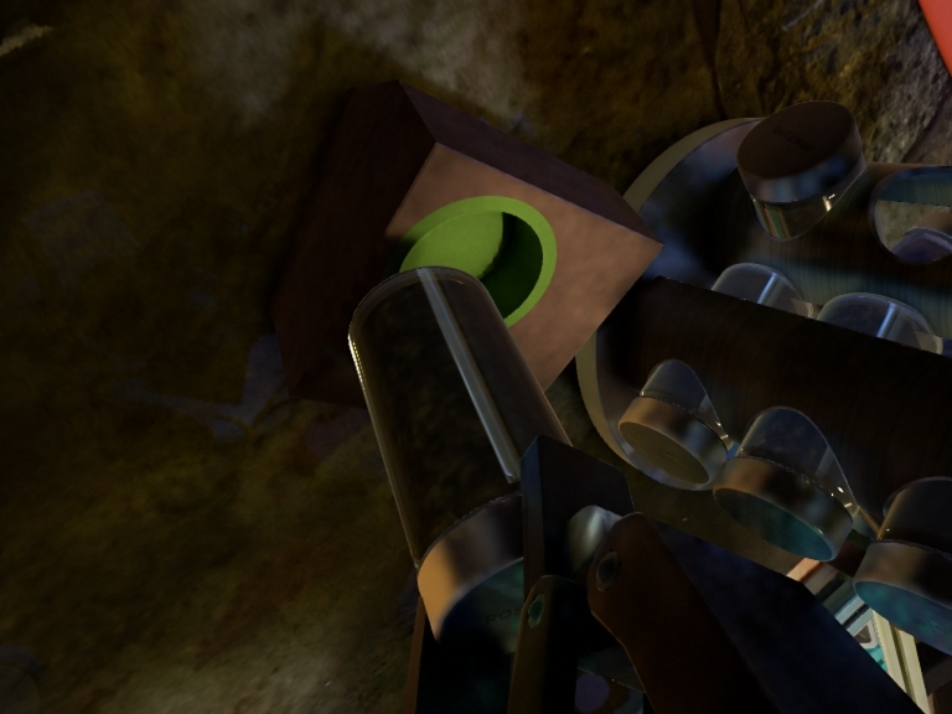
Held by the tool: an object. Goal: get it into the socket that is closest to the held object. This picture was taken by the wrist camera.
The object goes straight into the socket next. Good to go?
Not yet. Move the object 20 mm right and 9 mm to the far side. Then slide it straight in.
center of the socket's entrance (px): (471, 277)
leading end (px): (420, 321)
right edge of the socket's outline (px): (541, 243)
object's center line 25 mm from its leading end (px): (444, 380)
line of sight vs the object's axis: 43°
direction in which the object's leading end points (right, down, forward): [-0.32, -0.67, 0.67]
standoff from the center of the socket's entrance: 18 mm
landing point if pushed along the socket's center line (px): (404, 285)
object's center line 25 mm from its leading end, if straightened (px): (445, 380)
